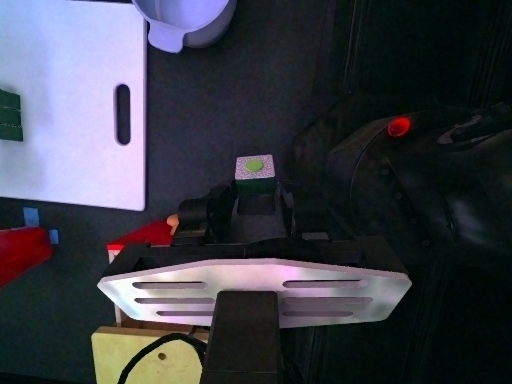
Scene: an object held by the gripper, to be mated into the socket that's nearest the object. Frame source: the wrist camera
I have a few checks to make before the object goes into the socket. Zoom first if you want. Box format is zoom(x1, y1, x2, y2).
zoom(210, 150, 310, 250)
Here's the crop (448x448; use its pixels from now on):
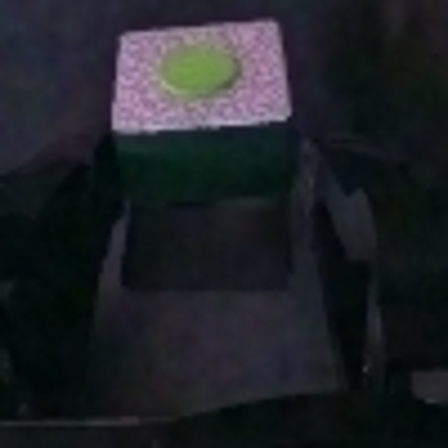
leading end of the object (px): (208, 146)
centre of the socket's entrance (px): (208, 227)
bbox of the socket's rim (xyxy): [117, 171, 295, 292]
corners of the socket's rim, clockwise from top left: (135, 171), (288, 171), (295, 292), (117, 290)
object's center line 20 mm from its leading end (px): (201, 76)
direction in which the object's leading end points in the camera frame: [0.09, 0.73, 0.68]
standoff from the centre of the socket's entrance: 23.4 mm
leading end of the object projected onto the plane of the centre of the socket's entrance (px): (211, 217)
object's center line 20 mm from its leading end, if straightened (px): (206, 76)
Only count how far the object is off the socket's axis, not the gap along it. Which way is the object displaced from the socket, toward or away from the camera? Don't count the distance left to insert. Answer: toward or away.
away
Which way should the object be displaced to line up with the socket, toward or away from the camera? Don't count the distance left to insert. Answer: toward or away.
toward
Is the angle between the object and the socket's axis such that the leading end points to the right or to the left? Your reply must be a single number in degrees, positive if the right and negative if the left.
3
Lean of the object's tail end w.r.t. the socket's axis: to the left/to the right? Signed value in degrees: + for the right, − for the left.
-3
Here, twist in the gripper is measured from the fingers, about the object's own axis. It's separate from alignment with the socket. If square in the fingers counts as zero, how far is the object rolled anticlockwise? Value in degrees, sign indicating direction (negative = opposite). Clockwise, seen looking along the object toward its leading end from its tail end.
2
